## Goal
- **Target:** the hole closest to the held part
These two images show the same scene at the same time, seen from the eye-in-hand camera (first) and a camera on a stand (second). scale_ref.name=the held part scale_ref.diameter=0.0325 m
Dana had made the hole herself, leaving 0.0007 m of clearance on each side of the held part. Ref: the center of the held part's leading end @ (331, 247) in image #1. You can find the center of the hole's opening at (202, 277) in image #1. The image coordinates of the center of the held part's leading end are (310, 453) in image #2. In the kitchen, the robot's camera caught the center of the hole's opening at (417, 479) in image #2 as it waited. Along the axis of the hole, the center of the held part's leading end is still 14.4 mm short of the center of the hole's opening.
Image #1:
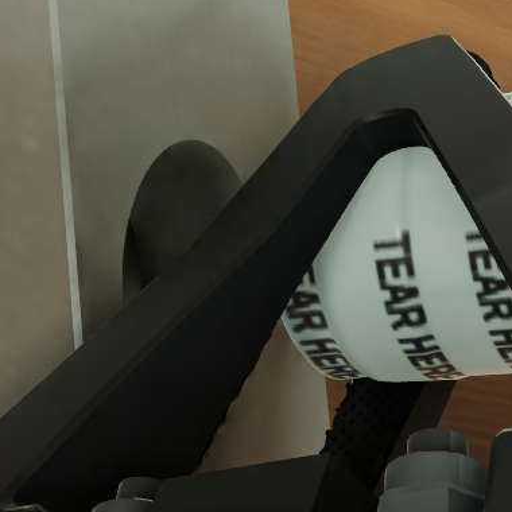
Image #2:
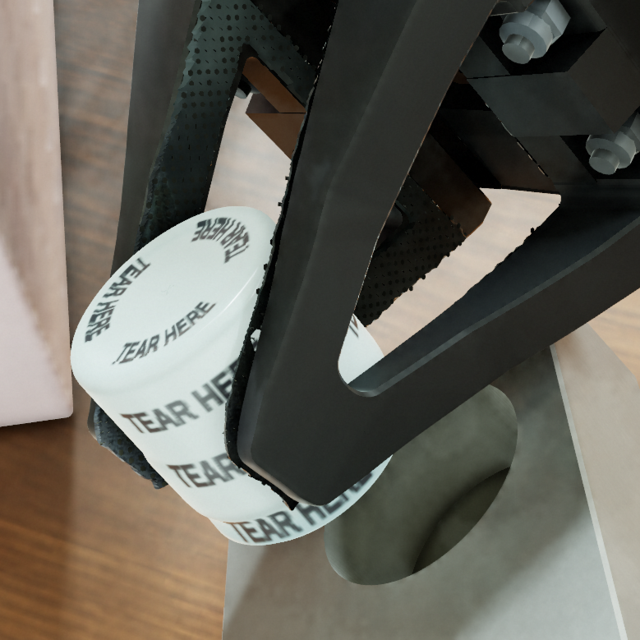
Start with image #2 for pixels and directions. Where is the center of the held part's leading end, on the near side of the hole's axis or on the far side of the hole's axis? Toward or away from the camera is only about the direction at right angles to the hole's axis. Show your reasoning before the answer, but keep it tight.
Image #2: leading end at (310, 453), hole at (417, 479)
Image #1: leading end at (331, 247), hole at (202, 277)
Let g be the gap along the axis, d the offset away from image #2's camera, and s the offset downward in image #2
s ≈ 7.2 mm
In image #2 it looks 13.0 mm out along the axis: 0.83 g + 0.55 d - 0.01 s = 13.0
In image #1 it looks -2.6 mm across the axis (down is positive): 0.82 d - 0.57 s = -2.6
Solving: g = 14.5 mm, d = 1.8 mm
Answer: Far side

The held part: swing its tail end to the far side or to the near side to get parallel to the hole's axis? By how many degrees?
5° to the far side

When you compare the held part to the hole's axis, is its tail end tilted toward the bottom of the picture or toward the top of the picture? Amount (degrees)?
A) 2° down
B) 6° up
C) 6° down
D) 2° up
B
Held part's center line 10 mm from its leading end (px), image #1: (403, 240)
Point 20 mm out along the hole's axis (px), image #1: (355, 266)
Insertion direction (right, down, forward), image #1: [-0.95, 0.13, 0.30]
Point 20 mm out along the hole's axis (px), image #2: (325, 393)
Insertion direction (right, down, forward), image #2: [0.62, 0.63, 0.47]
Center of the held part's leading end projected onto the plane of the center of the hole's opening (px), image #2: (377, 513)
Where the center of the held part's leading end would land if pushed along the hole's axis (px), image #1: (228, 255)
